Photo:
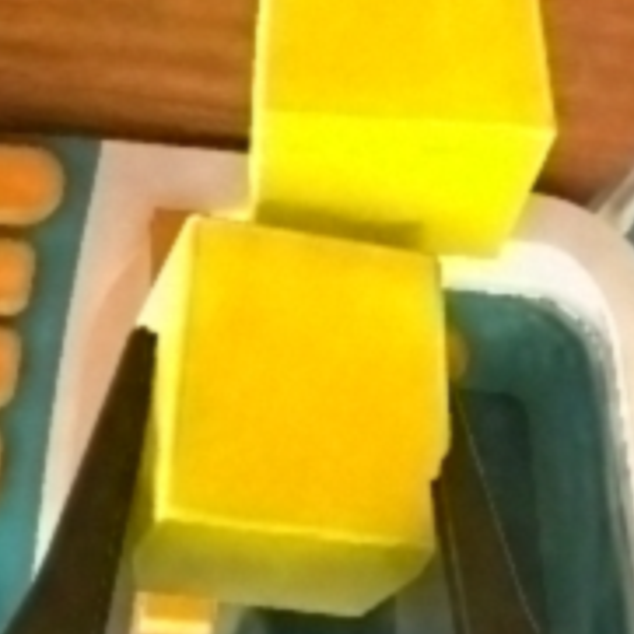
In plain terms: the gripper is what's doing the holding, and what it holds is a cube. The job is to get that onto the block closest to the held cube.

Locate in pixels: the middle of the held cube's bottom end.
(282, 285)
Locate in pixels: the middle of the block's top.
(389, 194)
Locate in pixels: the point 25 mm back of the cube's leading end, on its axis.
(272, 524)
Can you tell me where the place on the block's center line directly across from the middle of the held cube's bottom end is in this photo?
(390, 223)
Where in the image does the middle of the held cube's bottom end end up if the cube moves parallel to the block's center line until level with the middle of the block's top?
(284, 258)
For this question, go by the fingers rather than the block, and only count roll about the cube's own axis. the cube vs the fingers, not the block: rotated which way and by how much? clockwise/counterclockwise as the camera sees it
clockwise, 12°
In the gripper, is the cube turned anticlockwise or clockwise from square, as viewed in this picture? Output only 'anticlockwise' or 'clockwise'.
clockwise
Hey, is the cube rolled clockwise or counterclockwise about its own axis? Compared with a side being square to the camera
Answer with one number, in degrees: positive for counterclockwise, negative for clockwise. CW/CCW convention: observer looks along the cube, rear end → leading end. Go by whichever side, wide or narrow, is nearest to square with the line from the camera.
-15
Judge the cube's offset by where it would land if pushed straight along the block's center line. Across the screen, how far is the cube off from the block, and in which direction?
11.9 mm to the left
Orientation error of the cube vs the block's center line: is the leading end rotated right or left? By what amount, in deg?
0°
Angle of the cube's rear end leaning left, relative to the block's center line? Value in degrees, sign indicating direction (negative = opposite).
0
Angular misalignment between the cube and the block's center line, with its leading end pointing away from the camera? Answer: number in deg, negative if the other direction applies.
-1
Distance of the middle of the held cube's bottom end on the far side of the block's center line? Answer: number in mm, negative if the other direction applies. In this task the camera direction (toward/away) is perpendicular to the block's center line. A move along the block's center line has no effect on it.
16.1
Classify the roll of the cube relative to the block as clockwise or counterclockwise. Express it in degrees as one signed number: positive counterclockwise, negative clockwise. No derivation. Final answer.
-12
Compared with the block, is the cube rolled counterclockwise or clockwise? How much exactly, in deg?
clockwise, 12°
